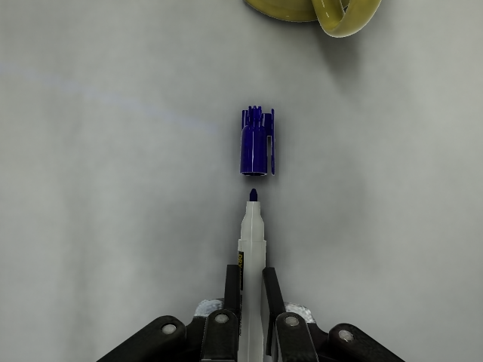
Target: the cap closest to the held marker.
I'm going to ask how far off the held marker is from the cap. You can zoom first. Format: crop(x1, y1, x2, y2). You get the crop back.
crop(200, 120, 300, 220)
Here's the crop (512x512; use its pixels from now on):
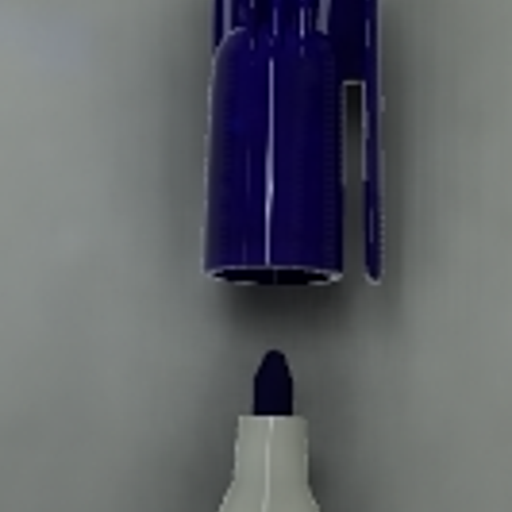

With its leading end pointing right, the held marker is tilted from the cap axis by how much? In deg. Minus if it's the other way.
0.2

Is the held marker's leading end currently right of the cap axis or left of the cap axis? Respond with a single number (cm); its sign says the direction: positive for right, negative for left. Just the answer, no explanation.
0.05

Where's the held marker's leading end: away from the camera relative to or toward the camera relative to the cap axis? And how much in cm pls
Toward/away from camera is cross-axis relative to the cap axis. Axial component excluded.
Unclear from this view: somewhere between 1.40 cm toward and 0.00 cm. A closer look or another angle would help.

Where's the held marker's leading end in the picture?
(274, 348)

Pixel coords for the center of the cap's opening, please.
(272, 276)

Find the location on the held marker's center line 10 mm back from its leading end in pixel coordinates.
(271, 440)

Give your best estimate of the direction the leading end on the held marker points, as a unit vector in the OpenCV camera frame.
[0.04, -0.99, 0.12]

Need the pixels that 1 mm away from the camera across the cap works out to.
1.2

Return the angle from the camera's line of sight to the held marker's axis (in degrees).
84.4

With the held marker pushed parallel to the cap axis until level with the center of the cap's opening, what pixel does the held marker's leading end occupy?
(276, 273)

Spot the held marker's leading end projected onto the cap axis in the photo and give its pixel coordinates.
(270, 350)

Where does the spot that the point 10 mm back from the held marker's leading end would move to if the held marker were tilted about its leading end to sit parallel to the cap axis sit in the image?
(271, 440)

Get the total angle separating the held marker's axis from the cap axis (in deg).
0.9
